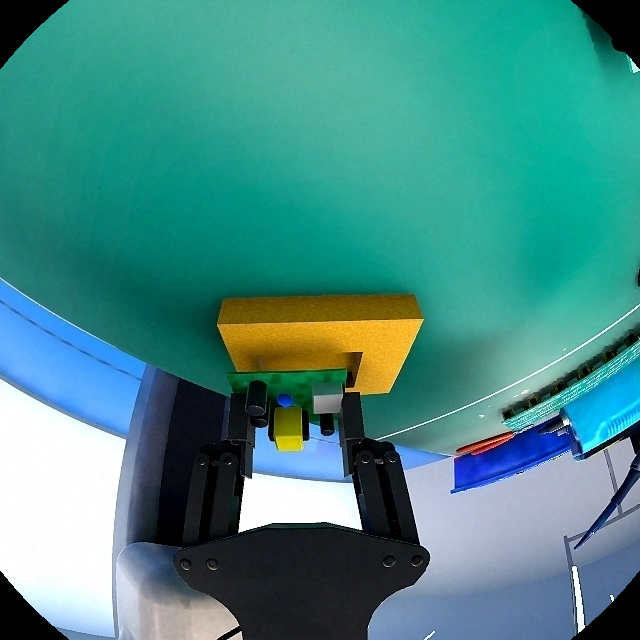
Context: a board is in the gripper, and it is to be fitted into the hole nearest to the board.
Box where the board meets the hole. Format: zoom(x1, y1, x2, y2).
zoom(140, 280, 420, 560)
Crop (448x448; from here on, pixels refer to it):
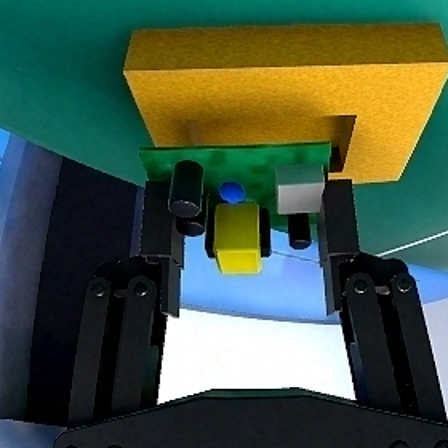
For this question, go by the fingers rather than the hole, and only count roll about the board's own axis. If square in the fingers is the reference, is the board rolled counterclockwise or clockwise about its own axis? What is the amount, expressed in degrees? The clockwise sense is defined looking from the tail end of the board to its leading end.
2 deg counterclockwise
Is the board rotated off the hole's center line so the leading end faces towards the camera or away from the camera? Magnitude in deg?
13 deg away
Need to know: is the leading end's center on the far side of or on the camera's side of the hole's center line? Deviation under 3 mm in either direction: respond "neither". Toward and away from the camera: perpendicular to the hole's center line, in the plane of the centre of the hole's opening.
camera's side
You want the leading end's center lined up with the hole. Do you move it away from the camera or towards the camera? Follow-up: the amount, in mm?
11 mm away
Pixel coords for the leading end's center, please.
[239, 188]
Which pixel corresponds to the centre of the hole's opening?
[272, 149]
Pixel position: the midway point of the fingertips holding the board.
[249, 199]
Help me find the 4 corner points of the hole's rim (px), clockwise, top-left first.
[186, 119], [357, 114], [342, 172], [204, 176]
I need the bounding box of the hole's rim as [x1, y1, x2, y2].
[186, 114, 357, 176]
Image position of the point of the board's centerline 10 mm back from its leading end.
[238, 219]
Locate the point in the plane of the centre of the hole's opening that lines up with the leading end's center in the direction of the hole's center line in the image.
[239, 132]
